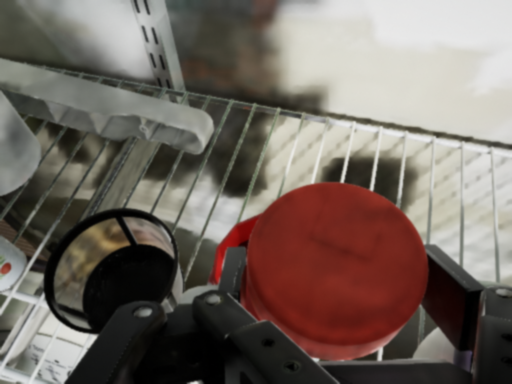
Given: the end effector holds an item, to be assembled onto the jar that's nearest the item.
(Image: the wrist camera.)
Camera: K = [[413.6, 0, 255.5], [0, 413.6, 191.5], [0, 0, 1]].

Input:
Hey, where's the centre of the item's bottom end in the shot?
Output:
(328, 276)
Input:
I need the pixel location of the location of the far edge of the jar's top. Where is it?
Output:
(284, 211)
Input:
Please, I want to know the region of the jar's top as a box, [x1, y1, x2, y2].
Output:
[213, 212, 337, 328]
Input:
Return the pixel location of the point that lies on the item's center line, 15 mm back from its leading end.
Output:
(333, 261)
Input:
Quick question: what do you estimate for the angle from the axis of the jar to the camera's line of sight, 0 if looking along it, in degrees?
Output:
23
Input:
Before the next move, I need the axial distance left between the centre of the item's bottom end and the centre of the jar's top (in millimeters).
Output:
20.2
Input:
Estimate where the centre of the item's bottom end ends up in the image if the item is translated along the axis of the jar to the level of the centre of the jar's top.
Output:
(323, 294)
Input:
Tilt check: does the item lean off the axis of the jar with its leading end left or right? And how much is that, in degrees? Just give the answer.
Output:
0°
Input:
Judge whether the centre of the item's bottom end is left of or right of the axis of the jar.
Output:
right
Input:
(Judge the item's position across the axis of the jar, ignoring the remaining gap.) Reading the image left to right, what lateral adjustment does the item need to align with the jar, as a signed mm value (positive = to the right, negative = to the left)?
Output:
-22.9 mm
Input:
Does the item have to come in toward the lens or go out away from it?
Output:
out
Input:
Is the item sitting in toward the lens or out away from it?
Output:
in
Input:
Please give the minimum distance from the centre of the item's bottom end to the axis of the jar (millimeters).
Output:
25.0
